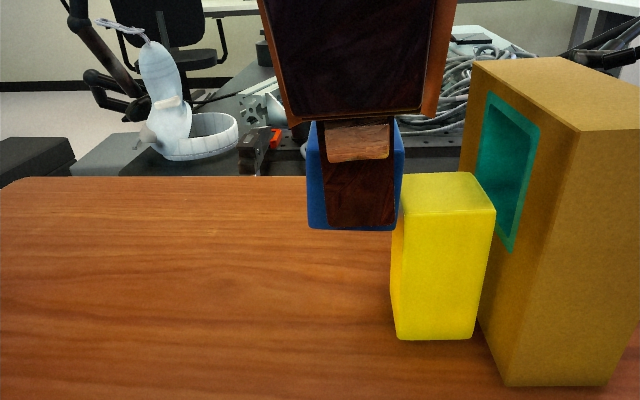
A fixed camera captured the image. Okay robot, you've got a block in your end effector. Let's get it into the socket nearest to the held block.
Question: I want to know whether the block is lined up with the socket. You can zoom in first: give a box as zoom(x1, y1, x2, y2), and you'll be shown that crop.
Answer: zoom(160, 0, 540, 380)
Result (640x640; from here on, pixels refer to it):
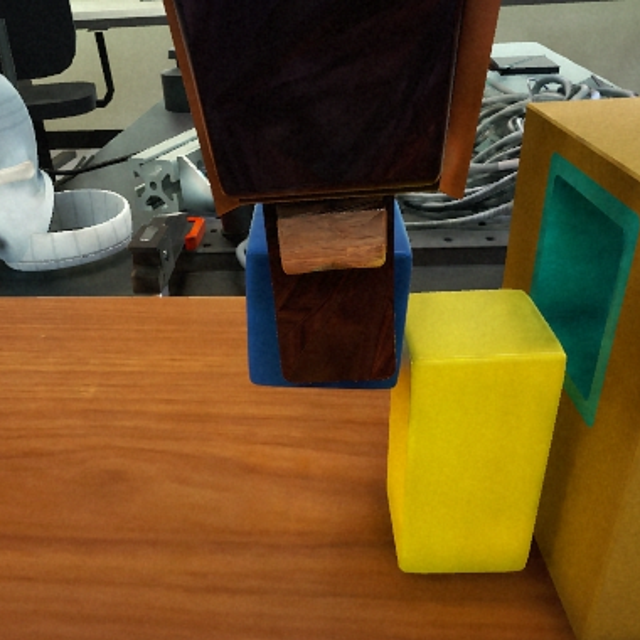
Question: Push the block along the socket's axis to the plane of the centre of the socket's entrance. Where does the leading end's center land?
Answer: (571, 283)
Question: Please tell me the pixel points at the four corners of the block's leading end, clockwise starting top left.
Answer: (398, 192), (415, 253), (398, 393), (385, 317)
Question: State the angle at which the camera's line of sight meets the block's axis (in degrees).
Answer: 82.2
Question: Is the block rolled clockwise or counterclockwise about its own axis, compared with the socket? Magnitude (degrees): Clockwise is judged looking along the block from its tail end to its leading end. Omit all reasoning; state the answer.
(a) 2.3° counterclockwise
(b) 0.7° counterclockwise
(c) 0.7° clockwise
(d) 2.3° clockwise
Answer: d
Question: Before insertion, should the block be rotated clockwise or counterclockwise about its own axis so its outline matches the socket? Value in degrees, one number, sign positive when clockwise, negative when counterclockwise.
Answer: -2.3
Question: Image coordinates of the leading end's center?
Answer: (398, 290)
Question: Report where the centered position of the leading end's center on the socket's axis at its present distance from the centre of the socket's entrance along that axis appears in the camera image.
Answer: (397, 289)
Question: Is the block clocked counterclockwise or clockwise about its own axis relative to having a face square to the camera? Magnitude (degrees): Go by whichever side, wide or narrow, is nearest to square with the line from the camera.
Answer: 28.5° clockwise
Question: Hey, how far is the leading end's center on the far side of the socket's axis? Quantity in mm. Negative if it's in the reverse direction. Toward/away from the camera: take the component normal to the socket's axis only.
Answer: 0
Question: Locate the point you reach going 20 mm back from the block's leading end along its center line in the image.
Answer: (301, 287)
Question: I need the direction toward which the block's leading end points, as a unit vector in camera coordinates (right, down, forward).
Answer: [1.00, 0.03, -0.05]
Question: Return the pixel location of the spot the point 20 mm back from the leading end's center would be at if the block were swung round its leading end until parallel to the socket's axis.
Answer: (301, 293)
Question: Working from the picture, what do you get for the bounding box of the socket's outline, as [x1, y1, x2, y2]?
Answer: [531, 171, 627, 404]
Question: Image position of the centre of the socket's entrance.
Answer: (570, 282)
